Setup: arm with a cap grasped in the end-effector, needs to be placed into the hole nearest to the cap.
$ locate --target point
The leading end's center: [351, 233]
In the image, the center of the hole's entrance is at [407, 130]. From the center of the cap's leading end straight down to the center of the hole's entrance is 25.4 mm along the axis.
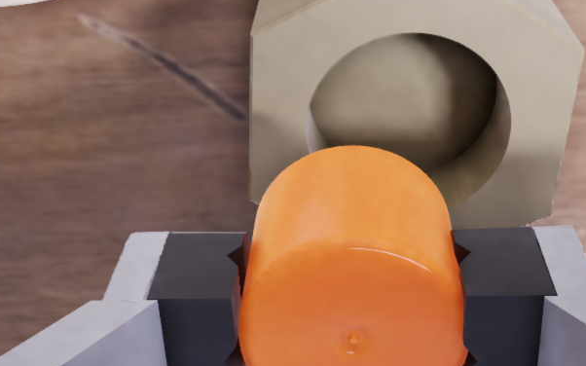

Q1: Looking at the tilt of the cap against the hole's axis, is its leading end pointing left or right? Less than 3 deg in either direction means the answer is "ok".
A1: ok

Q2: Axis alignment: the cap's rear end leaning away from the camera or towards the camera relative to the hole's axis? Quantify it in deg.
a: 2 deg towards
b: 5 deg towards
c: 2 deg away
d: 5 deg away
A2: a

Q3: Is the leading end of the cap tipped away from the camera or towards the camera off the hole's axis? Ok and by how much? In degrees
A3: away, 2 deg

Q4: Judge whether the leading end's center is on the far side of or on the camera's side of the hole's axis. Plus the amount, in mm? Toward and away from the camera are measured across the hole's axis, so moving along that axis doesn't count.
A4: far side, 2.6 mm
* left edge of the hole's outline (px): [306, 139]
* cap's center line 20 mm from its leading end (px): [353, 319]
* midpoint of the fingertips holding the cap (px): [349, 270]
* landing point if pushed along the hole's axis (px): [350, 149]
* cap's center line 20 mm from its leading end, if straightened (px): [353, 324]
